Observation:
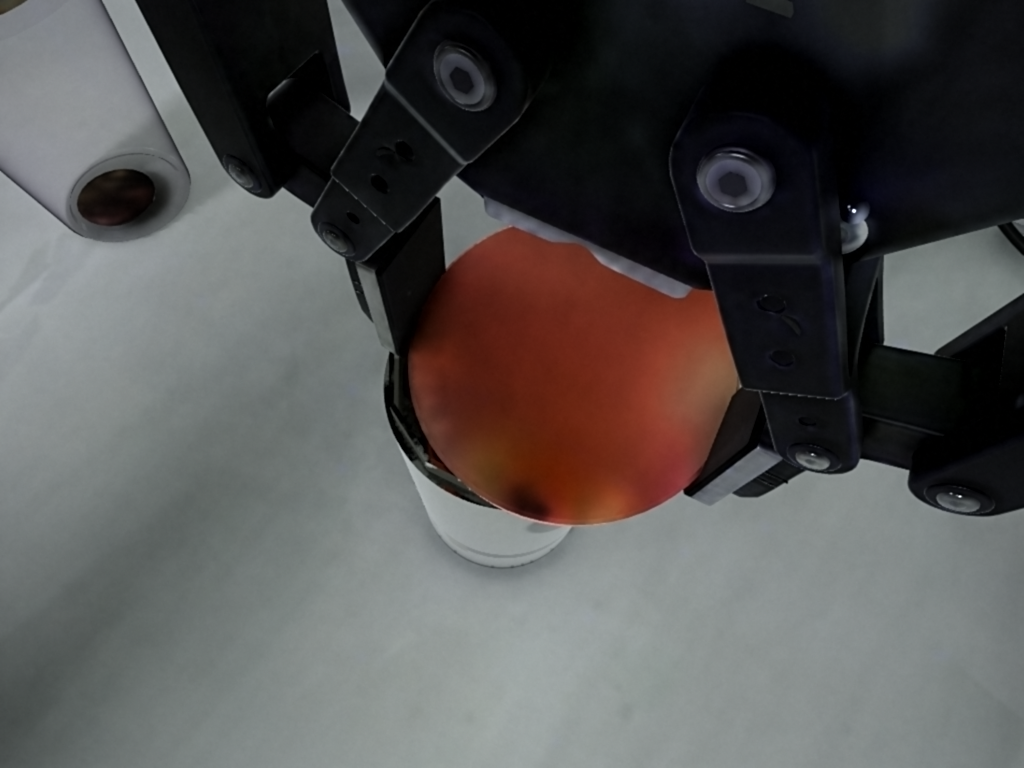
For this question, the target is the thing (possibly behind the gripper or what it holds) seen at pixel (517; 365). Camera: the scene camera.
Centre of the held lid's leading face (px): (569, 369)
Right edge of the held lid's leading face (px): (723, 400)
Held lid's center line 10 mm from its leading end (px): (572, 354)
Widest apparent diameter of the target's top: 260 px
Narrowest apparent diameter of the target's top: 232 px
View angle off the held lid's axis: 21°
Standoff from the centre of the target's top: 8.0 mm
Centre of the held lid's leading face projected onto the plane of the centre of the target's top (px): (565, 383)
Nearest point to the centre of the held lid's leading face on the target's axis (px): (519, 351)
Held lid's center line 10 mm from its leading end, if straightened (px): (575, 350)
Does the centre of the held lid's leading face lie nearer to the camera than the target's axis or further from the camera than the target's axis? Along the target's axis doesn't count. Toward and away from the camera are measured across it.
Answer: Nearer
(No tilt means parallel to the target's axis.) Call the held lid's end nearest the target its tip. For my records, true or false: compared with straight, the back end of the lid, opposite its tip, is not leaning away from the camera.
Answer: True
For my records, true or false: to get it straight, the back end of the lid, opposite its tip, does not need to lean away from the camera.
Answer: False
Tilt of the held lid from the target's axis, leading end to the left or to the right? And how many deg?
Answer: 3° right
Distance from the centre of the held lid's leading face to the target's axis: 13.3 mm
